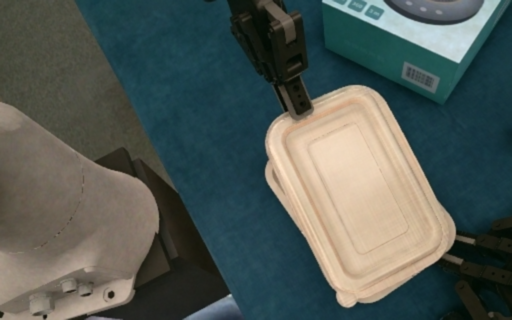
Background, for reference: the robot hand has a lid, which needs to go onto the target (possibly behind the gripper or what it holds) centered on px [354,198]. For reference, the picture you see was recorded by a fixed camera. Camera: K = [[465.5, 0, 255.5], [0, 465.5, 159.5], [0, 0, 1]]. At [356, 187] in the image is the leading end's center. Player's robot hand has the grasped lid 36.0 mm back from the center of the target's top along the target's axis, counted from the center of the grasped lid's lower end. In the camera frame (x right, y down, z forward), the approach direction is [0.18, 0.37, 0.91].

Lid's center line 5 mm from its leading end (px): [358, 186]
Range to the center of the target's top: 48.3 cm
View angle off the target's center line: 17°
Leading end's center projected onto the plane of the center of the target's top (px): [356, 198]
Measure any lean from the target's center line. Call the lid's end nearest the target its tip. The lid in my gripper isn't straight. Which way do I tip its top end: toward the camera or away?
Away from the camera.
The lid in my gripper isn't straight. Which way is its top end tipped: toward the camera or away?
Toward the camera.
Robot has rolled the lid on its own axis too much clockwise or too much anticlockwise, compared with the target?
clockwise
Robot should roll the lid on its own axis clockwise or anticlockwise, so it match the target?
anticlockwise
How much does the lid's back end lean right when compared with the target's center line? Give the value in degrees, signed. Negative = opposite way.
+17
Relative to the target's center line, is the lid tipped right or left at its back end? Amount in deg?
Right, 17°
